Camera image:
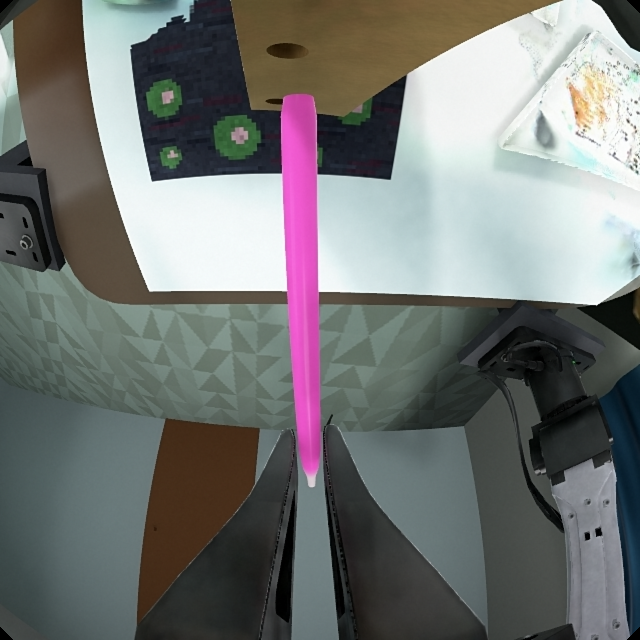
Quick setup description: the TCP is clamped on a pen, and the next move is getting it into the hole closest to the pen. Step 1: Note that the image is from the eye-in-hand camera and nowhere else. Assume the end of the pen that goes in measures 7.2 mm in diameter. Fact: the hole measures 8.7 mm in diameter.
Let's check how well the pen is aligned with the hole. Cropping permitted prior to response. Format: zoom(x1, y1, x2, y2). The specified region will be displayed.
zoom(210, 30, 410, 230)
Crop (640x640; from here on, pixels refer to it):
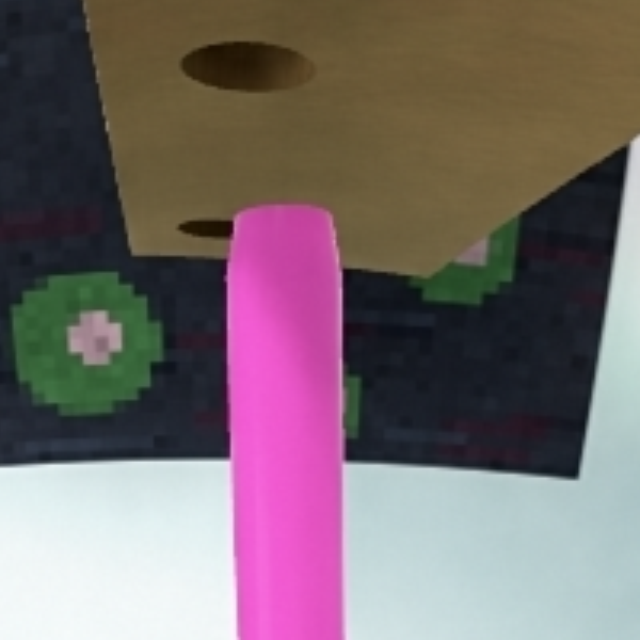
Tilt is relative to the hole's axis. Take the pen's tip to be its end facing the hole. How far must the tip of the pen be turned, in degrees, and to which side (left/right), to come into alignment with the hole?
5 degrees, right
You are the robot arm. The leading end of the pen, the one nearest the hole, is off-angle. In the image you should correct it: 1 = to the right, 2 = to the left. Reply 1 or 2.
1
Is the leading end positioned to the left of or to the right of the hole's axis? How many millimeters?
3.1 mm right
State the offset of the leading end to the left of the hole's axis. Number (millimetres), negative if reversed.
-3.1
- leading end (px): (283, 216)
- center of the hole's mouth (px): (248, 68)
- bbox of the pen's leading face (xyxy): [231, 203, 334, 227]
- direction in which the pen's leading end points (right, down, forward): [-0.01, -0.89, -0.46]
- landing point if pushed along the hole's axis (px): (297, 69)
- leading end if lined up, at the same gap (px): (233, 214)
